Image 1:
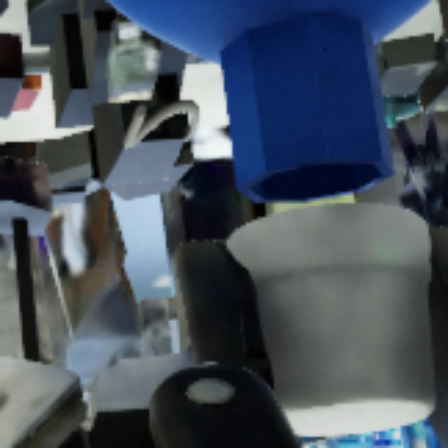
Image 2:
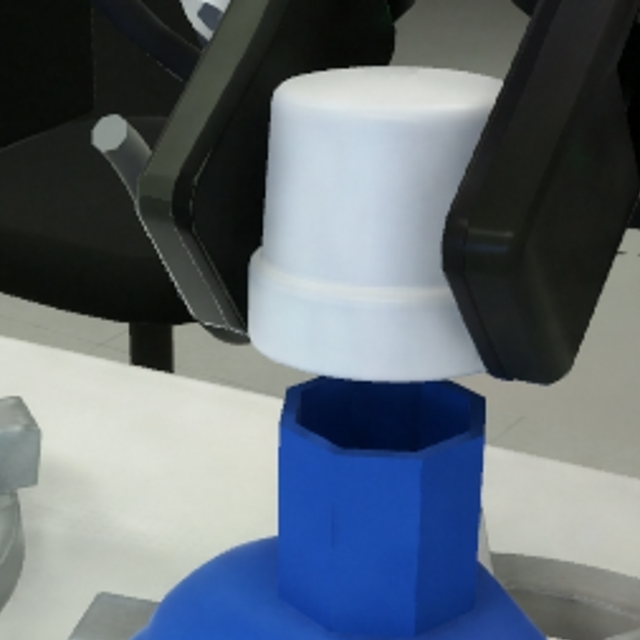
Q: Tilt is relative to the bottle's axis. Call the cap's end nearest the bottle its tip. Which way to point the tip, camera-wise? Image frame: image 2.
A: Away from the camera.

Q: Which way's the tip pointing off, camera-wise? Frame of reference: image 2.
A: Toward the camera.
